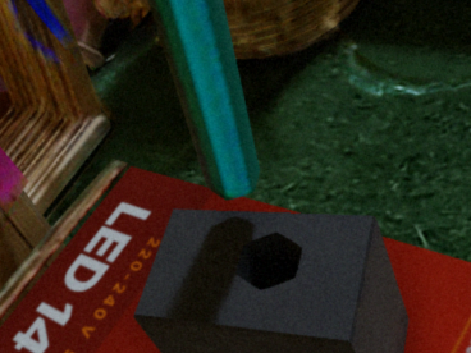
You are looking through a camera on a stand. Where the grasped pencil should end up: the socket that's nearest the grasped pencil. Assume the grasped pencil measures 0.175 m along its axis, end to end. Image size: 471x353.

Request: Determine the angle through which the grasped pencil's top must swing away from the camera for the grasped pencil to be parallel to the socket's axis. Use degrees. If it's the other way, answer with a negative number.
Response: 8
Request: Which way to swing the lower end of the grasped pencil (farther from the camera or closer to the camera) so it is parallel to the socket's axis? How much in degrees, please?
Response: 8° closer
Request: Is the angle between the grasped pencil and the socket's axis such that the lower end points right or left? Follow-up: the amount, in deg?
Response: 7° left
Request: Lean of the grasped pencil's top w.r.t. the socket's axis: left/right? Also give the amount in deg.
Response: 7° right
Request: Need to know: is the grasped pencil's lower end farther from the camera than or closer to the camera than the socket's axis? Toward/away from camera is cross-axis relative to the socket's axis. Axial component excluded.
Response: Farther
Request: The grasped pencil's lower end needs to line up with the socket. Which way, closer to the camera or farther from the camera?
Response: Closer
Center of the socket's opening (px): (268, 260)
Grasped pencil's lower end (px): (233, 180)
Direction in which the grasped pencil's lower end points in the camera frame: [0.29, 0.61, 0.74]
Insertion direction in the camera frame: [0.42, 0.65, 0.64]
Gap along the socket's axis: 7.3 mm
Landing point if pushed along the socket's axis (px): (249, 211)
